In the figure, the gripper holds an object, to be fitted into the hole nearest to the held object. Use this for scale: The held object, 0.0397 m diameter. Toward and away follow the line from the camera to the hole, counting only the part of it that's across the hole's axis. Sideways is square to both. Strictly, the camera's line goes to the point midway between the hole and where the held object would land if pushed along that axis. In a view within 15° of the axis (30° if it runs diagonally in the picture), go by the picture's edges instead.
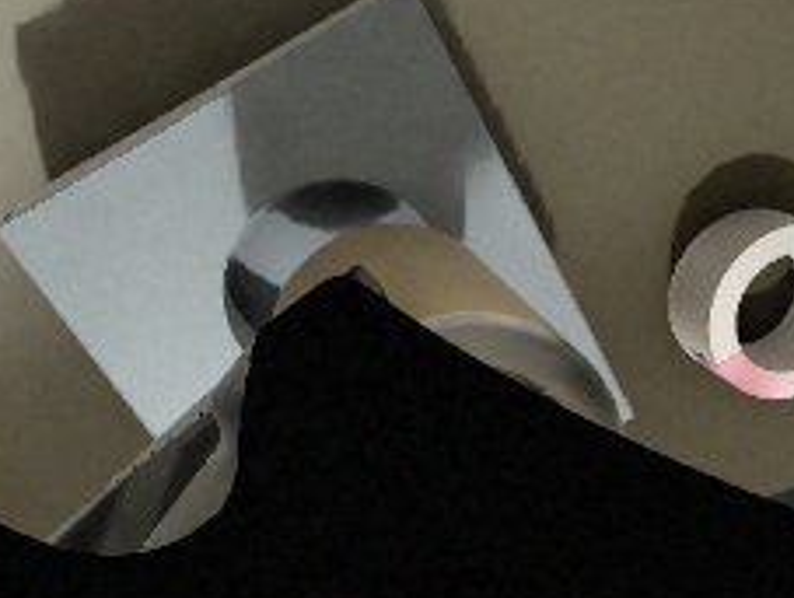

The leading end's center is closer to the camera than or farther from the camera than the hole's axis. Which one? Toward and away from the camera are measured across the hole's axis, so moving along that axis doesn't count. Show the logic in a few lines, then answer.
Leading end at x=389, y=340, hole at x=336, y=288
Gap along the axis ≈ 17.8 mm
Pushed straight in, it lands at x=369, y=303
Its miss has a component of 28.0 px farther from the camera
Scale that way ≈ 4.99 px/mm
Offset = 28.0 / 4.99 = 5.6 mm
=> farther
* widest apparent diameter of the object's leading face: 242 px
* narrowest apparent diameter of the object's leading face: 221 px
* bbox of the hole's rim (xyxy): [223, 180, 443, 391]
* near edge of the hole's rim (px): x=286, y=191
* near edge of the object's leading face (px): x=338, y=236
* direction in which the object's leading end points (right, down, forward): [-0.15, -0.21, 0.97]
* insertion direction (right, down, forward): [-0.18, -0.21, 0.96]
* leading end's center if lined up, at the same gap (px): x=352, y=324
